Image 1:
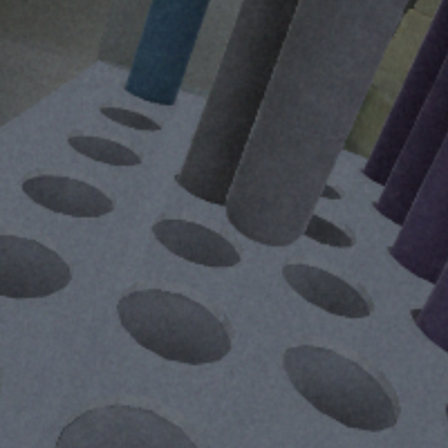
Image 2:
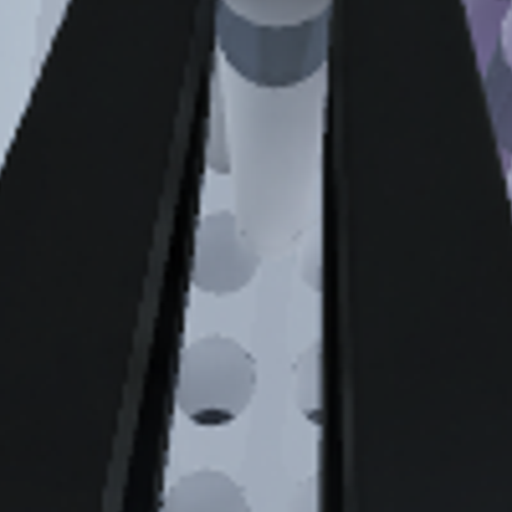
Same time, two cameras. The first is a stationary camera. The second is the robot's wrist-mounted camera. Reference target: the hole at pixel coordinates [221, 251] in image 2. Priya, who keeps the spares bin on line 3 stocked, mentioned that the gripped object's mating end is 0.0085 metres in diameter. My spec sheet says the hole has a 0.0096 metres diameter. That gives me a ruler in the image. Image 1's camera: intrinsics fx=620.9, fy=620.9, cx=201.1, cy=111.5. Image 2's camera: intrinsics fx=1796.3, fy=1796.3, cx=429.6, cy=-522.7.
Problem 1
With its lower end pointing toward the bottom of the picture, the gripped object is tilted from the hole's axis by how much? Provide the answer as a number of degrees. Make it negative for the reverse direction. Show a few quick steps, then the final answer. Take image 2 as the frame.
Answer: Lower end at x=271, y=222
50 mm back along its center line: x=274, y=146
If it were straight, that would be at x=288, y=76
The difference has a component of 68.8 px toward the bottom of the picture
At about 10.52 px/mm, that's 68.8 / 10.52 = 6.5 mm
Its top leans asin(6.5 / 50) = 7° that way, so its lower end points toward the top of the picture
Final answer: -7
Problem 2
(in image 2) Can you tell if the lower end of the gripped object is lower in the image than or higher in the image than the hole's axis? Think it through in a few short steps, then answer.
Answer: Lower end at x=271, y=222, hole at x=221, y=251
Gap along the axis ≈ 2.4 mm
Pushed straight in, it lands at x=271, y=228
Its miss has a component of 24.7 px toward the top of the picture
Scale that way ≈ 8.83 px/mm
Offset = 24.7 / 8.83 = 2.8 mm
Final answer: higher
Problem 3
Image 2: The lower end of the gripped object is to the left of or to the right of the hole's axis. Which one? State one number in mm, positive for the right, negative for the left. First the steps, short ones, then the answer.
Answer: Lower end at x=271, y=222, hole at x=221, y=251
Gap along the axis ≈ 2.4 mm
Pushed straight in, it lands at x=271, y=228
Its miss has a component of 48.0 px to the right
Scale that way ≈ 8.42 px/mm
Offset = 48.0 / 8.42 = 5.7 mm
Final answer: +5.7
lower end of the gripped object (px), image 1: x=261, y=224
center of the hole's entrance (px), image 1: x=197, y=237
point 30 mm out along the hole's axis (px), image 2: x=224, y=174
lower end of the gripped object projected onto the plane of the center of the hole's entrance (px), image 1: x=253, y=244
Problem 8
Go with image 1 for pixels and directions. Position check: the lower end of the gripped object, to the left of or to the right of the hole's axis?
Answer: right
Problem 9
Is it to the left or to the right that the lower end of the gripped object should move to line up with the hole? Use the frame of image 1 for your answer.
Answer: left
